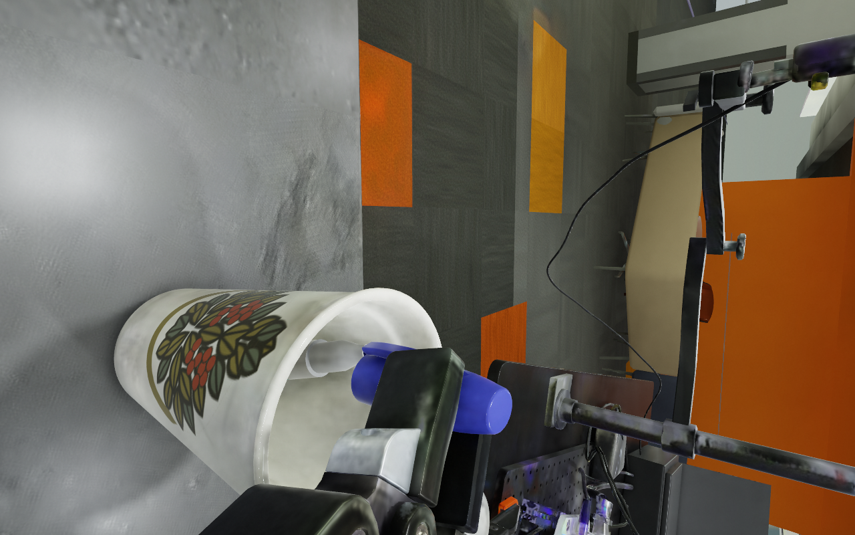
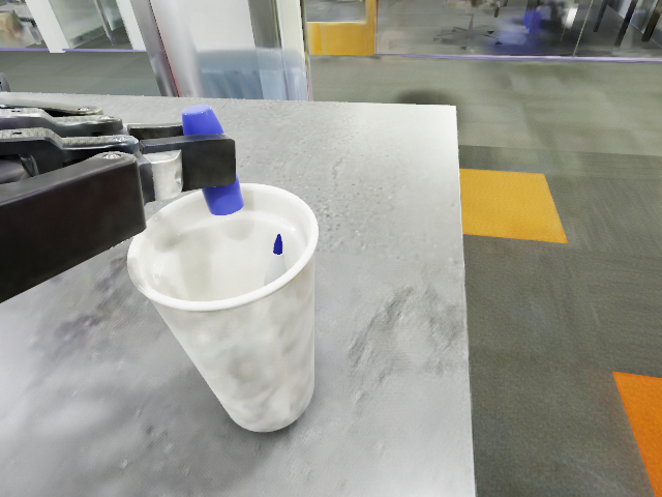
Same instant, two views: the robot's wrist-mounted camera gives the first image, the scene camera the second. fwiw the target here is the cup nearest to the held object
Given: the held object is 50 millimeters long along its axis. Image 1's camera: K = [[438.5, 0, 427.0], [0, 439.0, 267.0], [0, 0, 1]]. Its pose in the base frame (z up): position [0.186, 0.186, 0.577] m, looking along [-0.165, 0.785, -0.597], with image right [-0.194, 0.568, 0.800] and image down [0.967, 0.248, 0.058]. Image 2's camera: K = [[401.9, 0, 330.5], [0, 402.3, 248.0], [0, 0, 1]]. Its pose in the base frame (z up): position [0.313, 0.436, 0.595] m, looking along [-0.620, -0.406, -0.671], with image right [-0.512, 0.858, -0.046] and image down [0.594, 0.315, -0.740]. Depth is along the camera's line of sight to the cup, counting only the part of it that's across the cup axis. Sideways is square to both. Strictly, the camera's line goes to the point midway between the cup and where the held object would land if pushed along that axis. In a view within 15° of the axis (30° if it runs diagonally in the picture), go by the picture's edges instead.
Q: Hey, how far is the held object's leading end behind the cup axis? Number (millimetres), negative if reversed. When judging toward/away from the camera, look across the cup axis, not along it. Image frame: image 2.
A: 16.7

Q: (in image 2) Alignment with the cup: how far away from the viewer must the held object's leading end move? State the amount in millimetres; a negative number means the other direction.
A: -16.7

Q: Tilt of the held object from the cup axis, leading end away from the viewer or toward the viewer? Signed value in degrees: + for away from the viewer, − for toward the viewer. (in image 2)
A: -4

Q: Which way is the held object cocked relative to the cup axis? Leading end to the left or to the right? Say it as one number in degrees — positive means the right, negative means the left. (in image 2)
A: 2
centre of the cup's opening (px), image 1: (374, 416)
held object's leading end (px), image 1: (371, 376)
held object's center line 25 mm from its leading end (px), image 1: (428, 392)
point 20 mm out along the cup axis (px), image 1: (419, 432)
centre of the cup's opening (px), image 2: (224, 233)
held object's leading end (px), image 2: (226, 206)
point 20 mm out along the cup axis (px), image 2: (214, 200)
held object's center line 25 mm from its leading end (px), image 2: (212, 162)
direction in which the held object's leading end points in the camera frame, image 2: [0.10, 0.77, 0.63]
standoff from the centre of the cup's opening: 3.7 mm
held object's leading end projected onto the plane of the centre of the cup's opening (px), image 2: (228, 212)
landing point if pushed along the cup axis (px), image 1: (363, 374)

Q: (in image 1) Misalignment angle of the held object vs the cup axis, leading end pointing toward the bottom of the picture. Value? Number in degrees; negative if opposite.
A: 0

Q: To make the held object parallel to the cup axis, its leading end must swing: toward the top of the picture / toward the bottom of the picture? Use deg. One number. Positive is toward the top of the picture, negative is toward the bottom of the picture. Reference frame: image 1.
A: 0
